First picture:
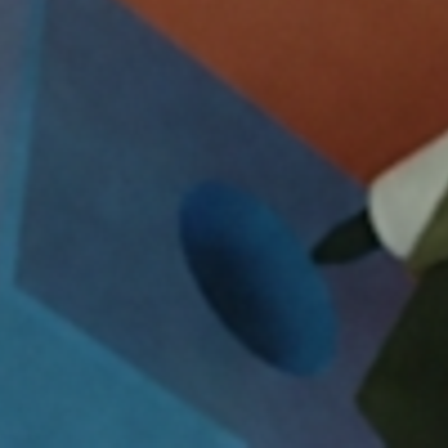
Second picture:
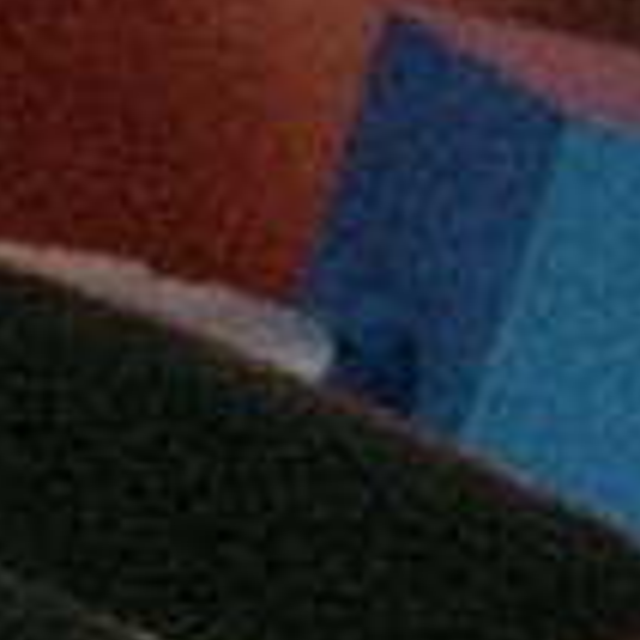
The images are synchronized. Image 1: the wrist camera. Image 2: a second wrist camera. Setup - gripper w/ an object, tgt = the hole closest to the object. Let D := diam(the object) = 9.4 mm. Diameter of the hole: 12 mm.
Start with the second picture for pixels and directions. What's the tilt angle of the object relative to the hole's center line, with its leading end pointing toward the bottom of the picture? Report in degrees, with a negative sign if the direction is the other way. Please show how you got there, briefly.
Leading end at (355, 351)
10 mm back along its center line: (266, 342)
If it were straight, that would be at (248, 346)
The difference has a component of 4.3 px toward the top of the picture
At about 13.18 px/mm, that's 4.3 / 13.18 = 0.3 mm
Its rear end leans asin(0.3 / 10) = 2° that way, so its leading end points toward the bottom of the picture
So: 2
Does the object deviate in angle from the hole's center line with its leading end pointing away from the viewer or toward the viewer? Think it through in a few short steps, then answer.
Leading end at (355, 351)
10 mm back along its center line: (266, 342)
If it were straight, that would be at (248, 346)
The difference has a component of 14.8 px toward the viewer
At about 6.82 px/mm, that's 14.8 / 6.82 = 2.2 mm
Its rear end leans asin(2.2 / 10) = 13° that way, so its leading end points away from the viewer
So: away
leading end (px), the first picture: (315, 257)
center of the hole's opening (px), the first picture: (259, 277)
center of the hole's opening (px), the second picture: (375, 376)
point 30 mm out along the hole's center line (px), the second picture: (36, 361)
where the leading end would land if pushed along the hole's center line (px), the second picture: (377, 352)
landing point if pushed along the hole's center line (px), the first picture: (282, 284)
